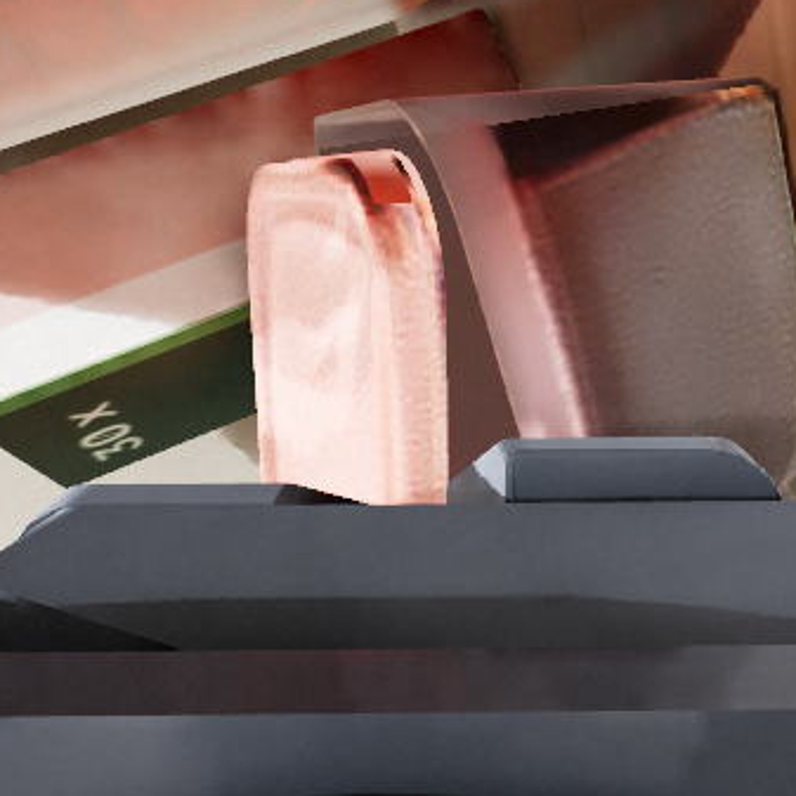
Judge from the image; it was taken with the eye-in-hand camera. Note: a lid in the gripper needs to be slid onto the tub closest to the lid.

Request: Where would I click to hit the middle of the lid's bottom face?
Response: (349, 433)
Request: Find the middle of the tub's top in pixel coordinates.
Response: (428, 363)
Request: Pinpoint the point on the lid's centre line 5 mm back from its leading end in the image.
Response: (324, 436)
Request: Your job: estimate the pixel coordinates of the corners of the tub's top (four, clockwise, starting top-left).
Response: (301, 117), (420, 88), (601, 698), (432, 499)
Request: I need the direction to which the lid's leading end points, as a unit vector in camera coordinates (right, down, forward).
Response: [0.94, -0.10, 0.32]
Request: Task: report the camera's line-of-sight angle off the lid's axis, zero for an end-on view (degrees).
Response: 75°
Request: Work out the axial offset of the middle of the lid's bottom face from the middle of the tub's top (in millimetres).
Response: 18.7 mm
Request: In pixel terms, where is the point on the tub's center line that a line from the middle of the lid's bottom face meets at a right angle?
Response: (338, 398)
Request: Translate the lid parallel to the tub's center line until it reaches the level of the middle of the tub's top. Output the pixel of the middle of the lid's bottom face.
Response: (435, 399)
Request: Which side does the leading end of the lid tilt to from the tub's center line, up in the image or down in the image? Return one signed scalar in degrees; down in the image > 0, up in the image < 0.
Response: 16
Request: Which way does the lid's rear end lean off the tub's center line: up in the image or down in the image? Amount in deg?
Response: Up, 16°
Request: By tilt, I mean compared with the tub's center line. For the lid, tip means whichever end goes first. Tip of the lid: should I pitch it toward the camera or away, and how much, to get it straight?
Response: Toward, 10°
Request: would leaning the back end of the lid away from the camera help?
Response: yes
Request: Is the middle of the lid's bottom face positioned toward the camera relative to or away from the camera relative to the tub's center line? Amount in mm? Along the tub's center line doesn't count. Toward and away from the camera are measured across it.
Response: Hard to tell from this view: probably between 2.0 mm away and 13.0 mm away. A closer look or another angle would help.
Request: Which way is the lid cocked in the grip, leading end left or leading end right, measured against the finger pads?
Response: Right
